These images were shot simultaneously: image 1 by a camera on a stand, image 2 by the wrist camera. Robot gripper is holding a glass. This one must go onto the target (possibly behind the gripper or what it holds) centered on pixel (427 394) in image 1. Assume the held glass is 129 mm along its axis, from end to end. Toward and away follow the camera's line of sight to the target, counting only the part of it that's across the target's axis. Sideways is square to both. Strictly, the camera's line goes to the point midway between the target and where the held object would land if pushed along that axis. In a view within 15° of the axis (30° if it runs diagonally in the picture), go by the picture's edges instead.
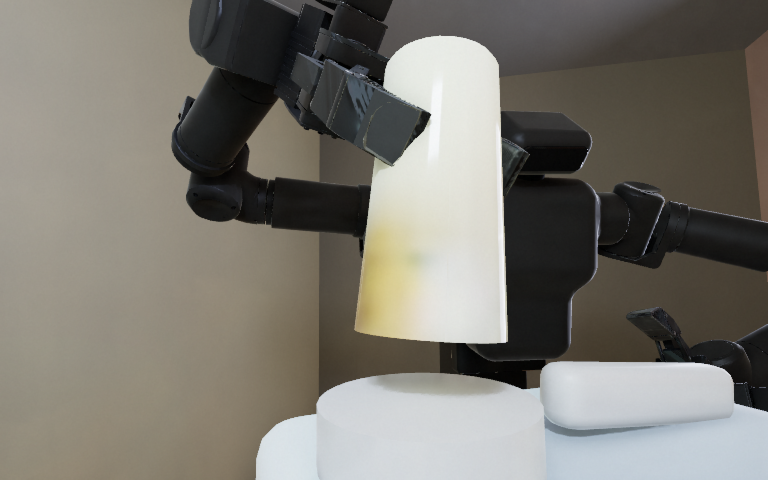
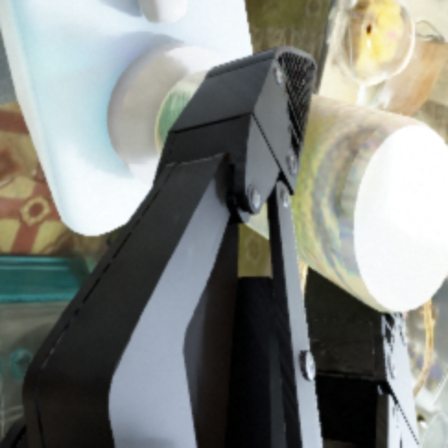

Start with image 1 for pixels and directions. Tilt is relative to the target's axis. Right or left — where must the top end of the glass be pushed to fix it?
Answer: It must be pushed to the left.

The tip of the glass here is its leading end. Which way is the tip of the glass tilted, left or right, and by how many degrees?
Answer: Left, 4 degrees

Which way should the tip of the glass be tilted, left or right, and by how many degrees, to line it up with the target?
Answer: Right, 4 degrees

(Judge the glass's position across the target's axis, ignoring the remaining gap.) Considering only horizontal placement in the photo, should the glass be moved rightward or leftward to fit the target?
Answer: It should be moved leftward.

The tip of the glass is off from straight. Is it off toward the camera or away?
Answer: toward

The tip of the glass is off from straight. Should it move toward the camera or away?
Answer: away

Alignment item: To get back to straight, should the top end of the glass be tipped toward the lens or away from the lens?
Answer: The top end should be tipped 4° toward the lens.
